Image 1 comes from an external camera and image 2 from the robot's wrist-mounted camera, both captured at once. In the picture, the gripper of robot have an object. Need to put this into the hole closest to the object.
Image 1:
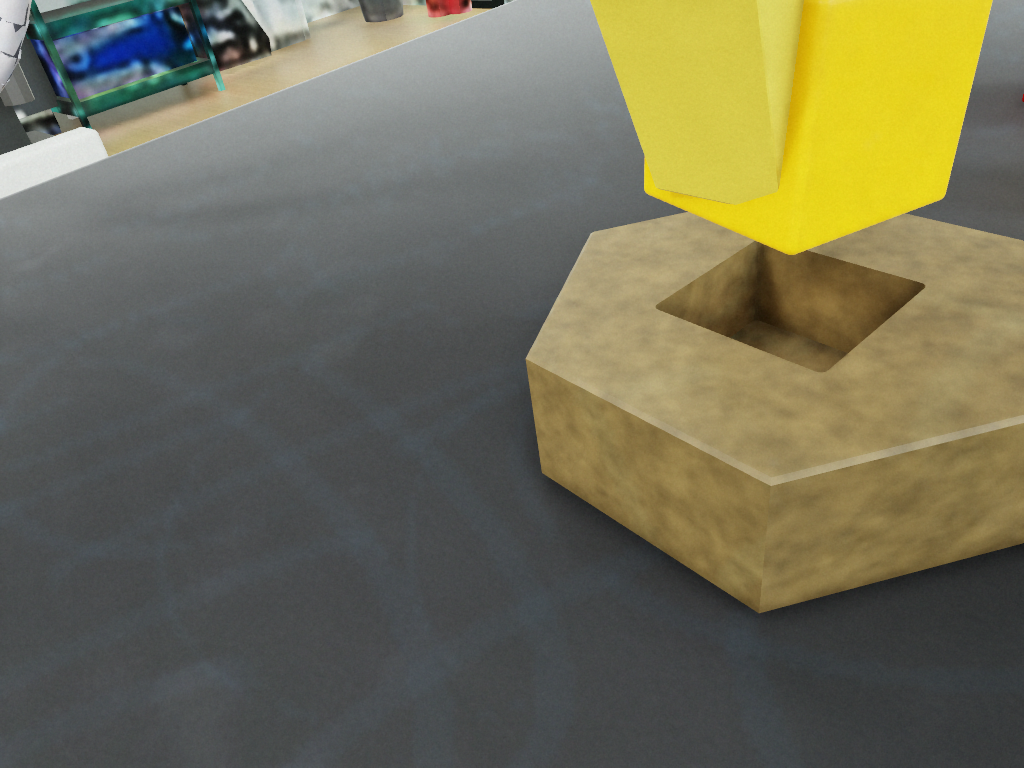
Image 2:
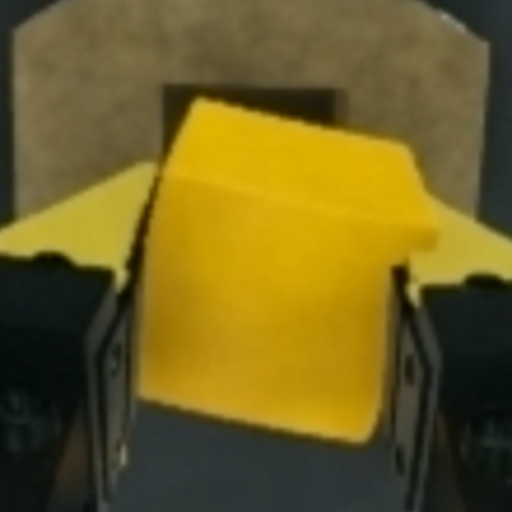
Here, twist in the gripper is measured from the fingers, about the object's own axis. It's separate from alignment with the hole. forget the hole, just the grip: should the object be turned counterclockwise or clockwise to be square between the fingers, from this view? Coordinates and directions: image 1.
counterclockwise
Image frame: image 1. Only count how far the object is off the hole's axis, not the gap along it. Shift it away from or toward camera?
Away
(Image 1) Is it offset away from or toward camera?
Toward
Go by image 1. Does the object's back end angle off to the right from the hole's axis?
Yes
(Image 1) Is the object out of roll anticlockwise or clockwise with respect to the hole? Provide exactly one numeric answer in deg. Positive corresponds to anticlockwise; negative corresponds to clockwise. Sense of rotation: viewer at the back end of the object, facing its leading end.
-11
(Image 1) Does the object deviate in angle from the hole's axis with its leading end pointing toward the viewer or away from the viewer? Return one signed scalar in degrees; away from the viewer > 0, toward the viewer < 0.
-3
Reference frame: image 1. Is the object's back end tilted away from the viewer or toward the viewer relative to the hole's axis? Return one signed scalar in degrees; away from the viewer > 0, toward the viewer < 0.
3
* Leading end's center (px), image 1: (786, 197)
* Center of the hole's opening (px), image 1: (787, 296)
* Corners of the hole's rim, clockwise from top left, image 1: (652, 307), (760, 237), (928, 284), (823, 374)
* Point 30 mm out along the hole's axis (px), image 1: (804, 110)
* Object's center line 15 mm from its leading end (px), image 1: (800, 90)
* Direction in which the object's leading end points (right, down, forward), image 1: [0.08, 0.83, 0.56]
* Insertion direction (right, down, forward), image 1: [0.13, 0.80, 0.59]
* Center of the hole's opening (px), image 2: (247, 176)
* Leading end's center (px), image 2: (276, 218)
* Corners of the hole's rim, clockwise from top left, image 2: (153, 82), (348, 87), (338, 261), (151, 256)
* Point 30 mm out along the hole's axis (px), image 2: (250, 256)
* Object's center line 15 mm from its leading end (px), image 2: (274, 264)
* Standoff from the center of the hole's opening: 18.7 mm
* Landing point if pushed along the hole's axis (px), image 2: (271, 173)
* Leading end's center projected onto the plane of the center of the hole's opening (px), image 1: (777, 307)
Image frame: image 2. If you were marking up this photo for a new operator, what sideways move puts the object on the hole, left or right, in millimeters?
Left, 3.8 mm
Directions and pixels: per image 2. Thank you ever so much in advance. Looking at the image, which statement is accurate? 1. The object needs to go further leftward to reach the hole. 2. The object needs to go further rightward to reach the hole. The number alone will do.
1
